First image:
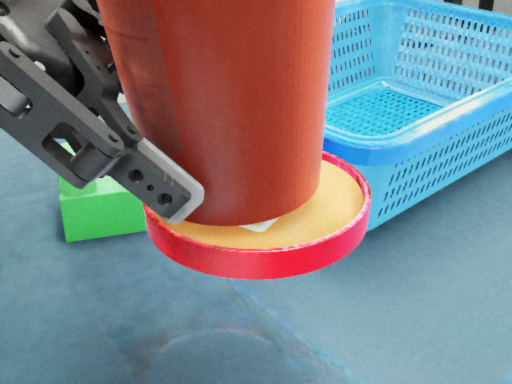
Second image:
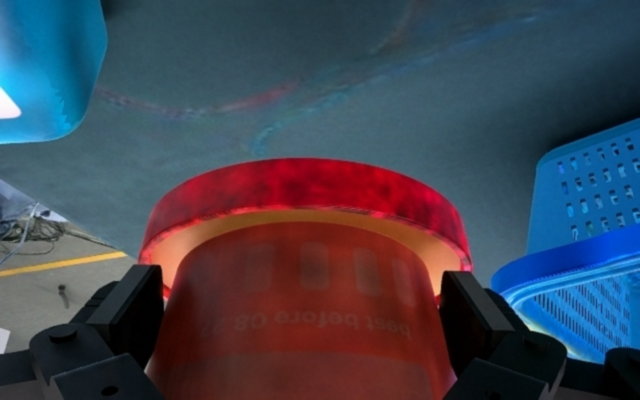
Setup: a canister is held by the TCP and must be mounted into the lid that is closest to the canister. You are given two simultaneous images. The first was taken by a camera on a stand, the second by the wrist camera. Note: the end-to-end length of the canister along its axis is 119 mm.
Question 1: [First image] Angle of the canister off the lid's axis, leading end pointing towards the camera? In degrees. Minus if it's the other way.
+1
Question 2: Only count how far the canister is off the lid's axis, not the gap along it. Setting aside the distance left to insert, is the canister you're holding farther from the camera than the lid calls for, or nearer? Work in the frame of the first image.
Nearer
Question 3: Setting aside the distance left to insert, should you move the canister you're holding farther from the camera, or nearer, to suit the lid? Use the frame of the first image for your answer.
Farther
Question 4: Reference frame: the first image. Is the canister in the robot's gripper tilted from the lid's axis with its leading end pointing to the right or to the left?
right
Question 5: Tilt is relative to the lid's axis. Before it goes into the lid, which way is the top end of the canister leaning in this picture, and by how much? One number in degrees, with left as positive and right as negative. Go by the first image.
4°
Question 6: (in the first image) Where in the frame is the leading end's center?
(237, 185)
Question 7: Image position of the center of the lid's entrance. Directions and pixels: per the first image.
(256, 189)
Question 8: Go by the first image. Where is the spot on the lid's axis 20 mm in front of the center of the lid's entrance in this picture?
(256, 153)
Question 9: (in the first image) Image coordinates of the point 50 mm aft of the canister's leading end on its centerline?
(227, 91)
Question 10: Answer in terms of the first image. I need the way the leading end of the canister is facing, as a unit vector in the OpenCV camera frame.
[0.08, 0.88, 0.47]
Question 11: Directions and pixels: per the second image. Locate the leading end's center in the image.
(303, 284)
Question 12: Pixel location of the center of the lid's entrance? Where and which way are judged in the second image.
(306, 285)
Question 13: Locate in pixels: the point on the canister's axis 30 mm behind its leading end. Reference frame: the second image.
(302, 374)
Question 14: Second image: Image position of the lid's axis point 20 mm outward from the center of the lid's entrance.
(304, 341)
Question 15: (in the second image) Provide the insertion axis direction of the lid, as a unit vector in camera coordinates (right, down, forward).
[0.01, -0.86, 0.51]
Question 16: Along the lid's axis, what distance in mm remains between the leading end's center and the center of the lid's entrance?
3.2 mm
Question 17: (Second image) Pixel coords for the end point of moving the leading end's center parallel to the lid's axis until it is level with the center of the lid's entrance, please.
(303, 275)
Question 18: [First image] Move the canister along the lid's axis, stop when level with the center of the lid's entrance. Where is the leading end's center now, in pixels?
(237, 190)
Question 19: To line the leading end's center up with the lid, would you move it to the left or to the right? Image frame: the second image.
right
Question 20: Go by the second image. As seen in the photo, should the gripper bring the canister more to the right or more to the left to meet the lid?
It should bring it more to the right.
